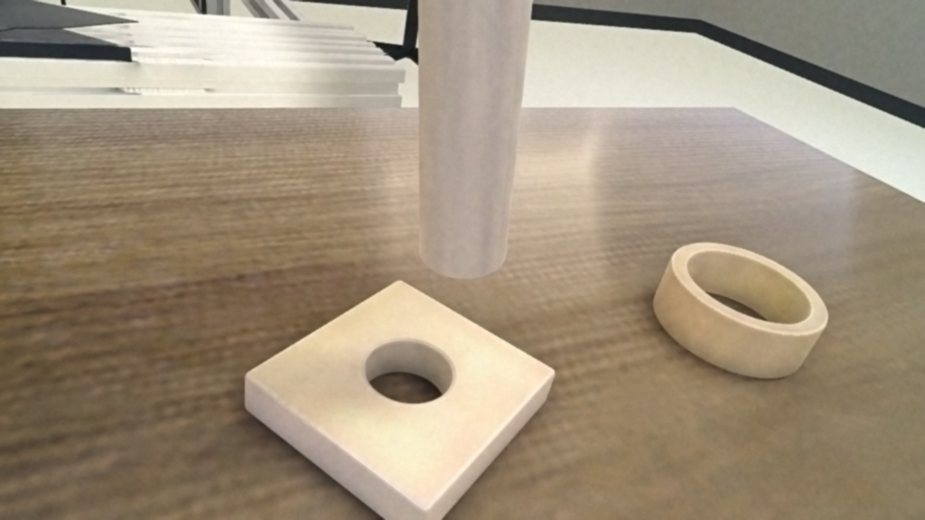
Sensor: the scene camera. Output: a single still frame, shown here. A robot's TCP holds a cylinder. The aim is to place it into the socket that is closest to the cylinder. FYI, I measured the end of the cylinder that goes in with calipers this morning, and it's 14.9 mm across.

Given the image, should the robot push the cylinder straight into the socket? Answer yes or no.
No. Tilt the cylinder's tail end 7.5° right and 5.6° away from the camera, pivoting on its lower end. Shift the cylinder 5 mm left. Then push it straight in.
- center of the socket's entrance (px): (409, 369)
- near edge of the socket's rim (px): (402, 401)
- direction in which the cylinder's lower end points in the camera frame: [-0.04, 0.79, 0.61]
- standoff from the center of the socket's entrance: 29 mm
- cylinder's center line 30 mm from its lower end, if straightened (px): (500, 81)
